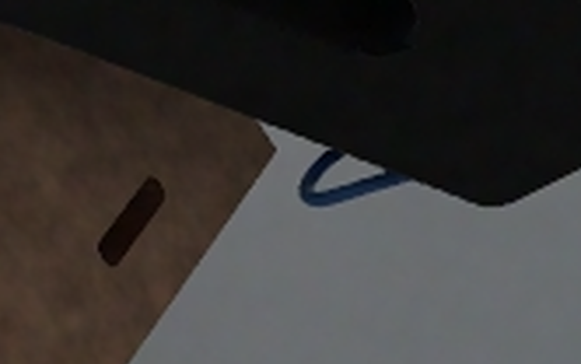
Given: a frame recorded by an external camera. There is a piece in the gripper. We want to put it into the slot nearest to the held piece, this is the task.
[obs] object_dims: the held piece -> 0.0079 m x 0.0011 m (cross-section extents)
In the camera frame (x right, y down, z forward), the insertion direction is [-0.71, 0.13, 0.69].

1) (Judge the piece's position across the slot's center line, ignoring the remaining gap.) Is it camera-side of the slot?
No.

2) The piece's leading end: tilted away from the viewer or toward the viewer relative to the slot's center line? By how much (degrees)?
Toward, 3.8°

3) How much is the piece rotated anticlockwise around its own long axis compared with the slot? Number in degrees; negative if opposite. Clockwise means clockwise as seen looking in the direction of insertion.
0.3

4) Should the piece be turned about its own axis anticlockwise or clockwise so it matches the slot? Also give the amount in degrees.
Clockwise, 0.3°
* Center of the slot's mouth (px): (132, 221)
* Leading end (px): (303, 181)
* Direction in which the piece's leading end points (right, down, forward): [-0.73, 0.21, 0.65]
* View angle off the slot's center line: 45.4°
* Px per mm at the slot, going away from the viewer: 9.4
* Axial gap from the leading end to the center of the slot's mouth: 16.6 mm
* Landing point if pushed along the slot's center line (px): (138, 219)
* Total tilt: 5.5°
